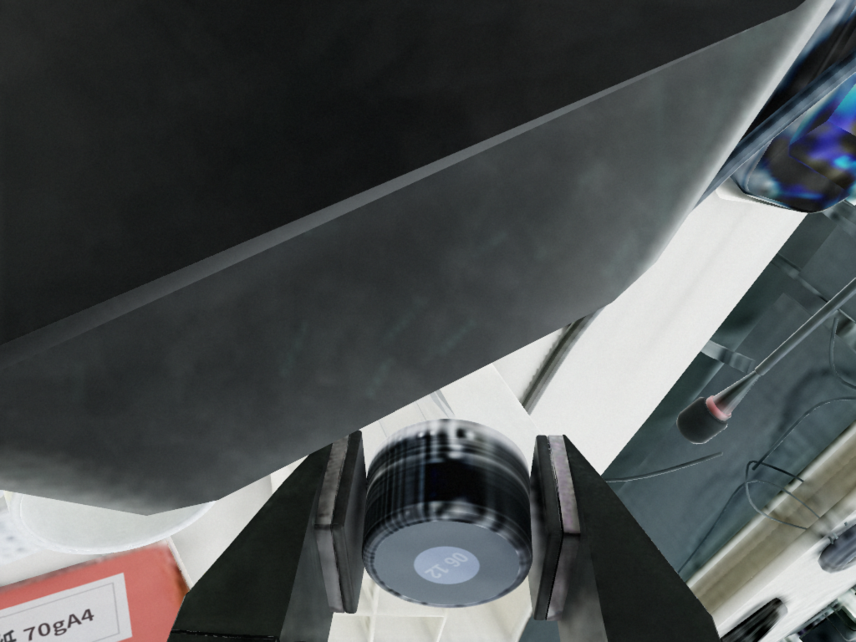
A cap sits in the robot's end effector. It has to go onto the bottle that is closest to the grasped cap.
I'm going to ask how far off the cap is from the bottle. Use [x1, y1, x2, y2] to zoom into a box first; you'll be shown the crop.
[250, 262, 630, 642]
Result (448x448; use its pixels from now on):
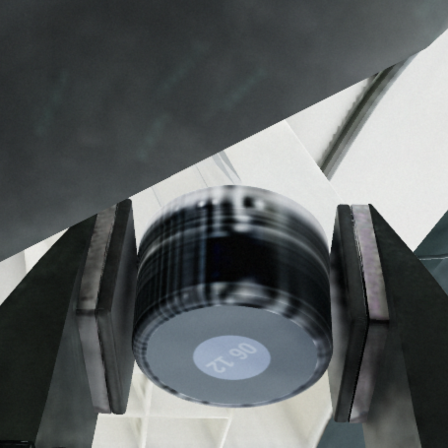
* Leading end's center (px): (233, 250)
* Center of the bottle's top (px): (176, 208)
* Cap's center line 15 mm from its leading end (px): (231, 327)
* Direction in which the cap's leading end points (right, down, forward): [0.04, -0.61, 0.80]

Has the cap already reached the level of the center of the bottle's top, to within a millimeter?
No
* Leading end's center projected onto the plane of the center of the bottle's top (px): (199, 186)
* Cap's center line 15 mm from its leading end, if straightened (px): (274, 327)

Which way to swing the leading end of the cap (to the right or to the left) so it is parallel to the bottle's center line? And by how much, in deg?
Left, 23°

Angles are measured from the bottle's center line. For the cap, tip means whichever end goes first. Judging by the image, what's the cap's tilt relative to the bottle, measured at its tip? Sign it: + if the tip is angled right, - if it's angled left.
23°

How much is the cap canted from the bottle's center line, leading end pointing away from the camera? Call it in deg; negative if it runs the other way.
16

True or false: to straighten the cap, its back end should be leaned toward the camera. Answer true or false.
false

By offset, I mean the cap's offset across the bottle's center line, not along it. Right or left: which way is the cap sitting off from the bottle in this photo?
right

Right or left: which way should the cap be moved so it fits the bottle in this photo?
left

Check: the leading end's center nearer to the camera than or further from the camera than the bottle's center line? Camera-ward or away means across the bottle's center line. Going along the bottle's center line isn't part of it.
Nearer
